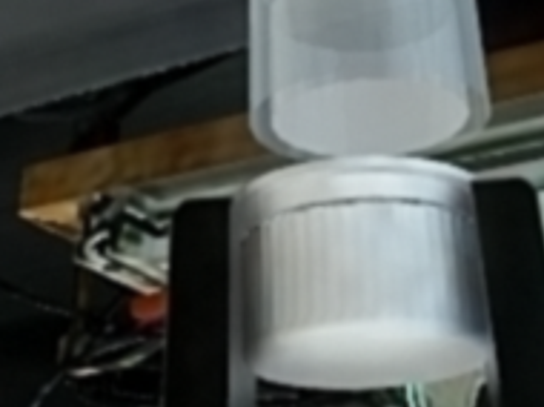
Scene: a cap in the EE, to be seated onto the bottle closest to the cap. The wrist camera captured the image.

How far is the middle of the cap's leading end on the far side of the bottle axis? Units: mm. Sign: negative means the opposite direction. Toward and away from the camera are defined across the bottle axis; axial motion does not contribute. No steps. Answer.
+0.1
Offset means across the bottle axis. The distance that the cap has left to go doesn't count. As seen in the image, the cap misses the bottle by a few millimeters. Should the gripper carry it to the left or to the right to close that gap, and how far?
To the right, 1.8 mm
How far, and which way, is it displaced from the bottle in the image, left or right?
1.8 mm left
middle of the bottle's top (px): (369, 120)
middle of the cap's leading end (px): (358, 197)
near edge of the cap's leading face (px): (354, 151)
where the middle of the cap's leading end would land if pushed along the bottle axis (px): (353, 122)
